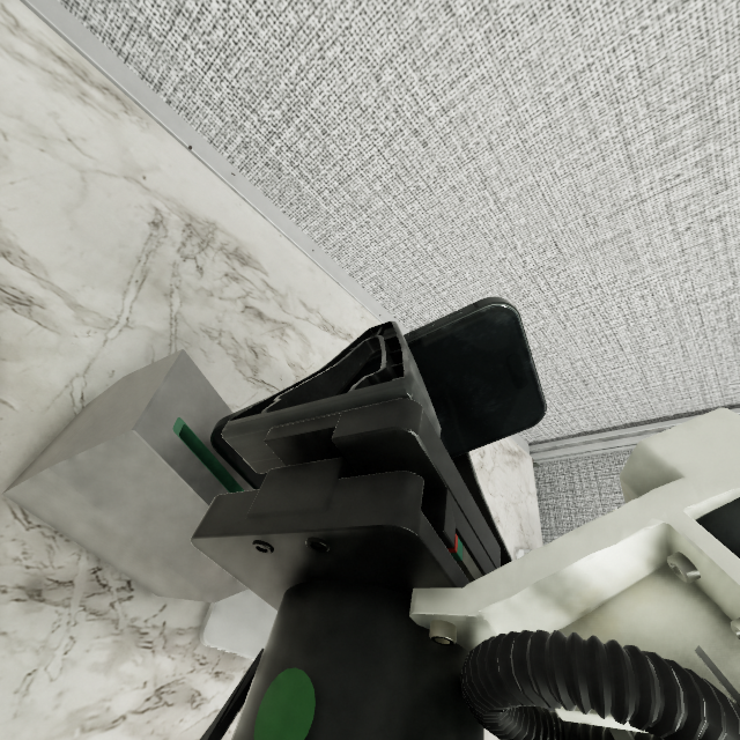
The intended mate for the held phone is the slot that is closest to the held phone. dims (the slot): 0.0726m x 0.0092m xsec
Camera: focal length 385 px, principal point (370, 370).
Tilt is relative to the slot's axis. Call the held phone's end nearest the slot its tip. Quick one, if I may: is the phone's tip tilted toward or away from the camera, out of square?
Away
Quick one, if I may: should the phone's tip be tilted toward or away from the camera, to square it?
Toward
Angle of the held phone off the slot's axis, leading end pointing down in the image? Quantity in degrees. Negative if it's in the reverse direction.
0
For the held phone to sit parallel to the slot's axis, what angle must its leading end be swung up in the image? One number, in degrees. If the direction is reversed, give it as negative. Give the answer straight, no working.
0
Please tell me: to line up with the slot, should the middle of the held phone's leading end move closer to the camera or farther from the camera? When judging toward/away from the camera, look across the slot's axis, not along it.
closer
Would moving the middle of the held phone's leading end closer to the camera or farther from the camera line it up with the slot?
closer
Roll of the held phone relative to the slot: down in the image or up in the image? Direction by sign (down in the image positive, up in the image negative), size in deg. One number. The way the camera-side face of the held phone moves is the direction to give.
1
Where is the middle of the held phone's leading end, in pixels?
(248, 478)
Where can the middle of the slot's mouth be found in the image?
(228, 482)
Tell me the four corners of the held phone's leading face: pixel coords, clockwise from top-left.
(212, 433), (281, 505), (279, 517), (207, 445)
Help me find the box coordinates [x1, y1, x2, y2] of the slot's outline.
[178, 422, 268, 533]
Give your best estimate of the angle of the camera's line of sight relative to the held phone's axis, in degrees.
58
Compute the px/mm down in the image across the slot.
2.1
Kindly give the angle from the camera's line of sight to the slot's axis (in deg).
62
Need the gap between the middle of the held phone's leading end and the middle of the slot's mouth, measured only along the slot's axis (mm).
5
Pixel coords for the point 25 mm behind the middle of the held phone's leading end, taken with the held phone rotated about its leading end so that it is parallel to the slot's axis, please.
(292, 458)
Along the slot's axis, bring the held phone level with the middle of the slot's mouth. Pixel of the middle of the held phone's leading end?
(239, 481)
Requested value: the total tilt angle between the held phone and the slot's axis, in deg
7
